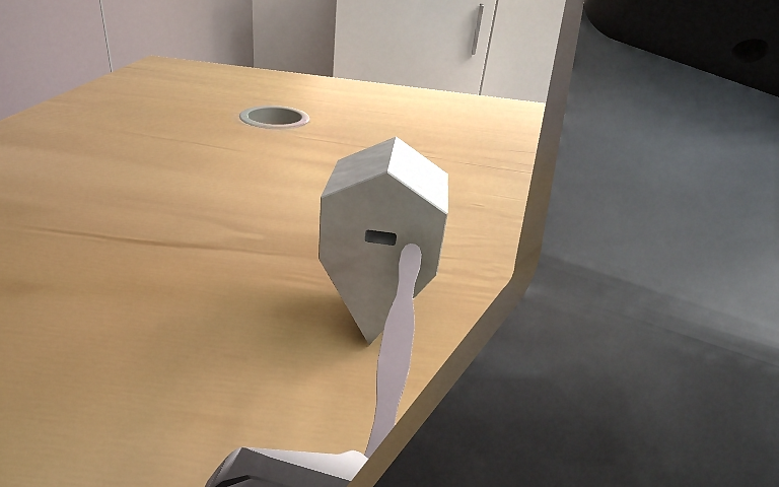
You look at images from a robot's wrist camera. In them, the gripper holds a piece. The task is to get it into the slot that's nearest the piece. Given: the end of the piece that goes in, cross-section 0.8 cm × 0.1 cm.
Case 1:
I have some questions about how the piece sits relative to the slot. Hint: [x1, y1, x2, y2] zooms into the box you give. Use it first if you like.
[340, 180, 520, 360]
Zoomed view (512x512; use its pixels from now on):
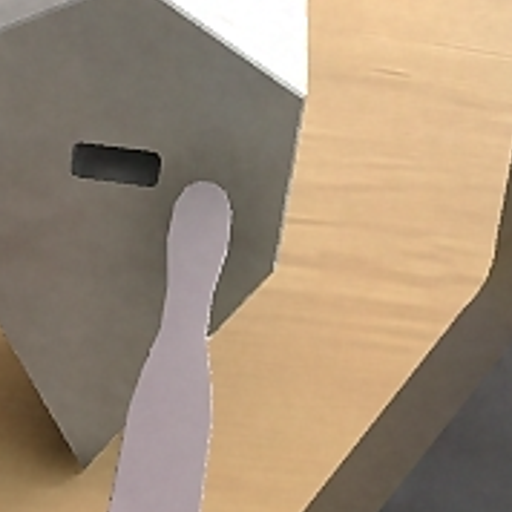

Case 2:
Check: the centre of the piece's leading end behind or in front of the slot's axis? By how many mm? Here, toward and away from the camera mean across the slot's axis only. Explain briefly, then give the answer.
Leading end at (206, 183), slot at (115, 164)
Gap along the axis ≈ 6.4 mm
Pushed straight in, it lands at (209, 160)
Its miss has a component of 19.5 px toward the viewer
Scale that way ≈ 6.1 px/mm
Offset = 19.5 / 6.1 = 3.2 mm
=> 3.2 mm in front

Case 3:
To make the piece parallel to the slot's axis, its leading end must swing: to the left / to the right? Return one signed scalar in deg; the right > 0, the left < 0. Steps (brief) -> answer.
Leading end at (206, 183)
50 mm back along its center line: (169, 420)
If it were straight, that would be at (181, 412)
The difference has a component of 10.7 px to the left
At about 9.09 px/mm, that's 10.7 / 9.09 = 1.2 mm
Its rear end leans asin(1.2 / 50) = 1° that way, so its leading end points to the right
=> -1

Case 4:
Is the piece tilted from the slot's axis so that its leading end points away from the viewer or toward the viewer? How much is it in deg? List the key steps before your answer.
If it were straight, the piece would be seen about 30° from end-on
It's seen about 32° from end-on
Its rear end leans 32 - 30 = 2° away from the viewer, so its leading end points toward the viewer
=> 2° toward

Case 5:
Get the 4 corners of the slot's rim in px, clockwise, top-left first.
(72, 141), (162, 152), (158, 188), (69, 176)

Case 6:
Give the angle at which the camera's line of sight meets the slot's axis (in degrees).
30

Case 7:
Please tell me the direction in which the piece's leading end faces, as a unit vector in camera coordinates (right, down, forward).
[0.12, -0.52, 0.84]
